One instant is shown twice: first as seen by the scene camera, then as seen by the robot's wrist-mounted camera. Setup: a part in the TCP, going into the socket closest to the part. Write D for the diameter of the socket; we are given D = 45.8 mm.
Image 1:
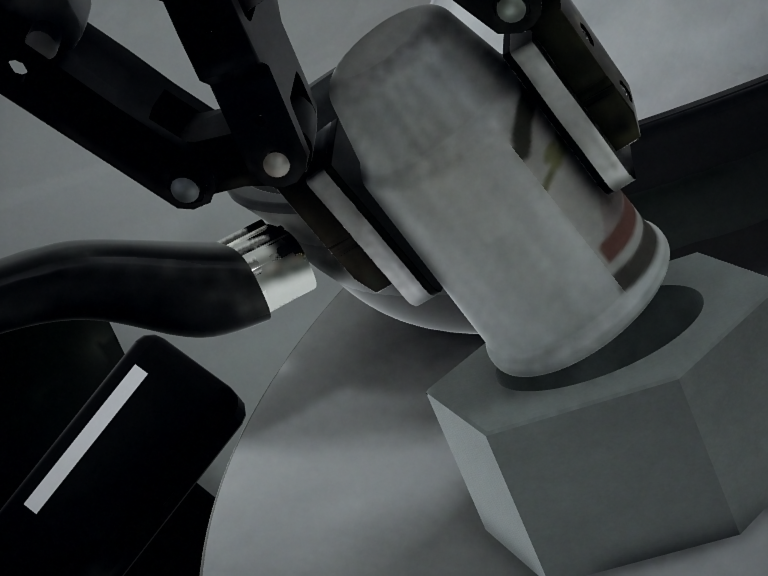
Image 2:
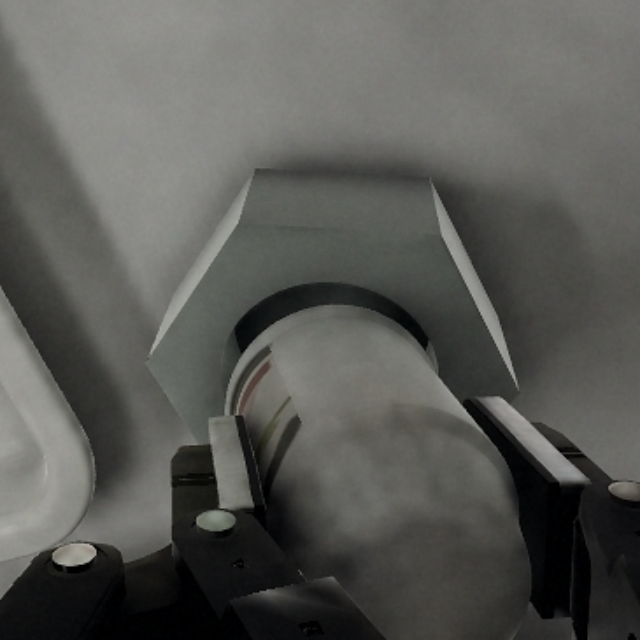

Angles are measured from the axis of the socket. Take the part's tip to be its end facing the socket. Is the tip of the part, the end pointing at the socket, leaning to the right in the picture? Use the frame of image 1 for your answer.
Yes
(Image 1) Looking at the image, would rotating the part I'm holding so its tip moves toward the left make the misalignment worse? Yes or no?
No
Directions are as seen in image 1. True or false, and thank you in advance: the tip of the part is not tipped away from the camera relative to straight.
False
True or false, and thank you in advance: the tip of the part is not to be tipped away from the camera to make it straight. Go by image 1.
True
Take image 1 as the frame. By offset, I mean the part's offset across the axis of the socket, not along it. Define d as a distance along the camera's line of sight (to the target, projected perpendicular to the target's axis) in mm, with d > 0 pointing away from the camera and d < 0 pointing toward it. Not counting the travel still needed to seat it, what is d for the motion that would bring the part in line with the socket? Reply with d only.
-1.9
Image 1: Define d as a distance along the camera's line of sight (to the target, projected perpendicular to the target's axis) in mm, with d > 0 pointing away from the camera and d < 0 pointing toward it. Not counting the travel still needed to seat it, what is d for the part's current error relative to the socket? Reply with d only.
1.9
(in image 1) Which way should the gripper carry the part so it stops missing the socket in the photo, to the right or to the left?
It should carry it to the right.
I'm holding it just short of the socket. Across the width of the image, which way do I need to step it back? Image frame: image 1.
To the right.
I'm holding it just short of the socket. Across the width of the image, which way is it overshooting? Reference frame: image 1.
To the left.
